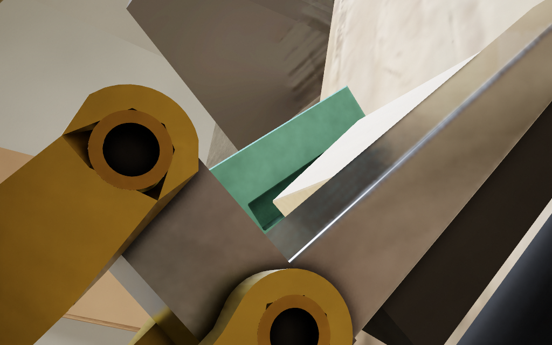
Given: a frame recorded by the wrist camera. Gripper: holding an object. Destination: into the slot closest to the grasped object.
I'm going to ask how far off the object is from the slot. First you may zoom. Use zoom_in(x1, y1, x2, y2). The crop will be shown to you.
zoom_in(190, 70, 450, 330)
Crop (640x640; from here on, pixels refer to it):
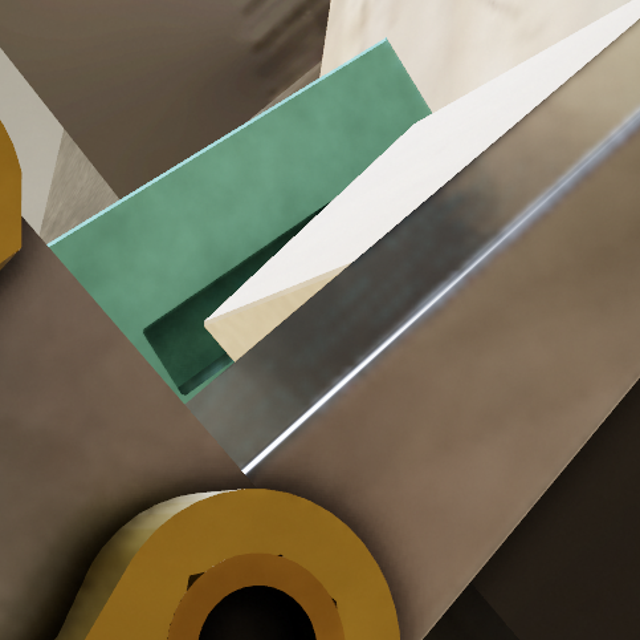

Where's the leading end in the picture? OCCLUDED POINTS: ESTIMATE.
(338, 249)

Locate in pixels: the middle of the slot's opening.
(270, 287)

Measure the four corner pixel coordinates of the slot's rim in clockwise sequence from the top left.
(141, 330), (348, 189), (385, 249), (183, 397)

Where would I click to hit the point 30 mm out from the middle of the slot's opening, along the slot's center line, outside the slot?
(351, 253)

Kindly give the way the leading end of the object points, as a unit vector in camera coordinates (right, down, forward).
[-0.34, 0.18, 0.92]

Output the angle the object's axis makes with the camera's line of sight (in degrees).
28

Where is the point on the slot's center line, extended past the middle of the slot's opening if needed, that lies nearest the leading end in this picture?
(359, 249)

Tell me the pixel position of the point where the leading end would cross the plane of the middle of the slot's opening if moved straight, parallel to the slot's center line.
(250, 287)

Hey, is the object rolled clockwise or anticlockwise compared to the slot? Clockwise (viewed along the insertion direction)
Anticlockwise

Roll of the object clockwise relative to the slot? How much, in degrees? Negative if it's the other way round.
-8

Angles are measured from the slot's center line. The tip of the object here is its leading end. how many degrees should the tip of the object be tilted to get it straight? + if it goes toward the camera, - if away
+7°

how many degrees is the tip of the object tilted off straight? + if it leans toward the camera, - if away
-7°

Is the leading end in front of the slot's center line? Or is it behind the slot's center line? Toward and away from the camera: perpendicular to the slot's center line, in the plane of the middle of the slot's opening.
In front

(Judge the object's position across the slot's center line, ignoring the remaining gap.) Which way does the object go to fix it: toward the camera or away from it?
Away from the camera, 4.2 mm.
